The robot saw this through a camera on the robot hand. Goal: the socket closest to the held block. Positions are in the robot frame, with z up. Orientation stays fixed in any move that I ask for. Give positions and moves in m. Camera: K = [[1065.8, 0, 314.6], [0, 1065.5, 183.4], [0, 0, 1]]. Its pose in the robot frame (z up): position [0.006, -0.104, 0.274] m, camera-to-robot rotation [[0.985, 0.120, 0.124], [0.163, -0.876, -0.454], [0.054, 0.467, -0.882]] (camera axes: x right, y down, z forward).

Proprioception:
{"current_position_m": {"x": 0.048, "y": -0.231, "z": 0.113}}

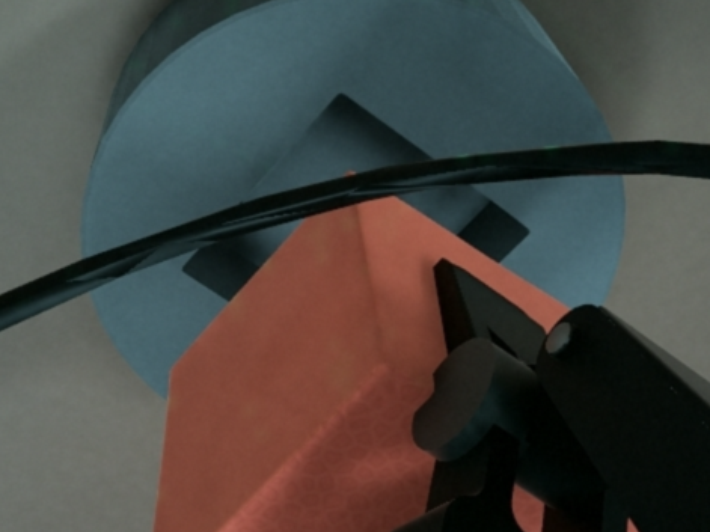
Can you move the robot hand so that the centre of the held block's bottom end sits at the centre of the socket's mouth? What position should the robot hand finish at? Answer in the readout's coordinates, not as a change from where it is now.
{"x": 0.049, "y": -0.235, "z": 0.070}
